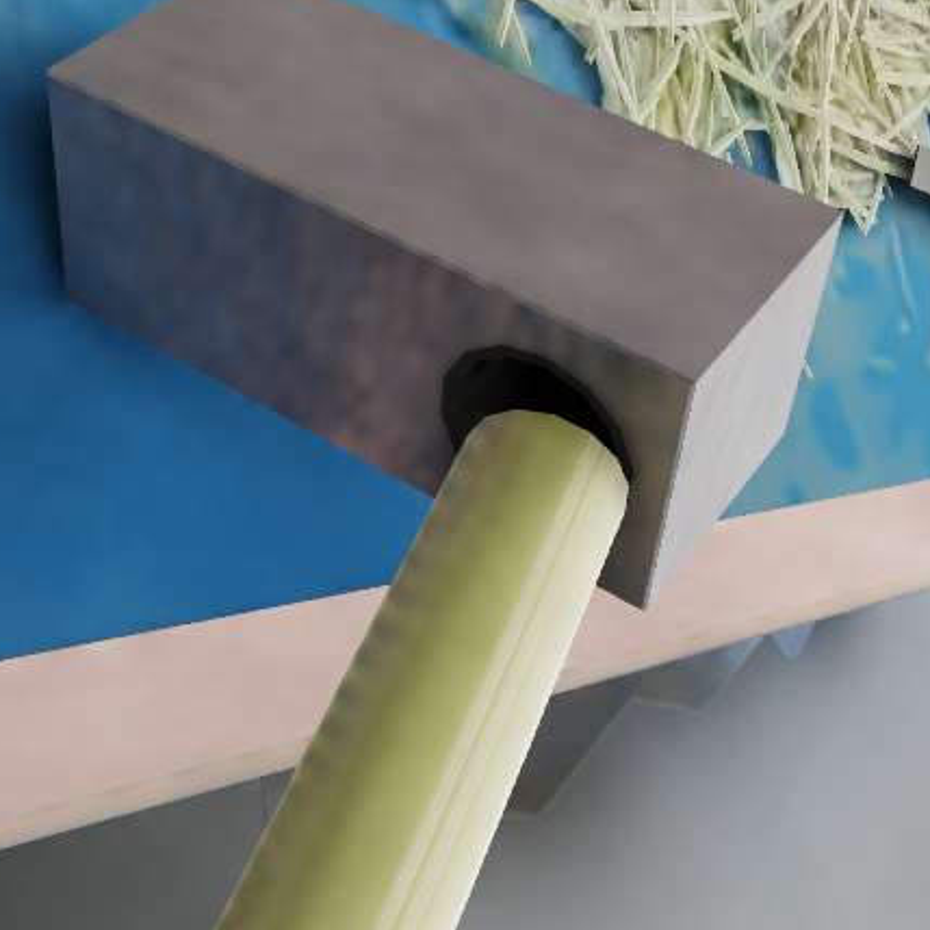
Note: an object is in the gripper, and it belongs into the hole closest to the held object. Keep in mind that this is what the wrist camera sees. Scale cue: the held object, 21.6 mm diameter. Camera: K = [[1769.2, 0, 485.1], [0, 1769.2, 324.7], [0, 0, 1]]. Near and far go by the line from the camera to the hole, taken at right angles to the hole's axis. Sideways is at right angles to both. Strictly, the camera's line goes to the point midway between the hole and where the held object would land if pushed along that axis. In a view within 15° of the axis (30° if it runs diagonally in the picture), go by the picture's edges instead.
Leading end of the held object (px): (545, 473)
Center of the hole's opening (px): (533, 441)
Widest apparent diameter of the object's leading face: 171 px
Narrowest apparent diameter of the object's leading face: 110 px
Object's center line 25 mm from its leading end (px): (475, 626)
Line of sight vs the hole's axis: 50°
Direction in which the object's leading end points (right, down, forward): [0.34, -0.64, 0.69]
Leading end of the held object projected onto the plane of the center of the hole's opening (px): (559, 459)
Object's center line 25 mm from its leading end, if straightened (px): (432, 598)
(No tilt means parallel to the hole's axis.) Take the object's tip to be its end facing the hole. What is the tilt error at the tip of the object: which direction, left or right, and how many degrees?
Left, 13°
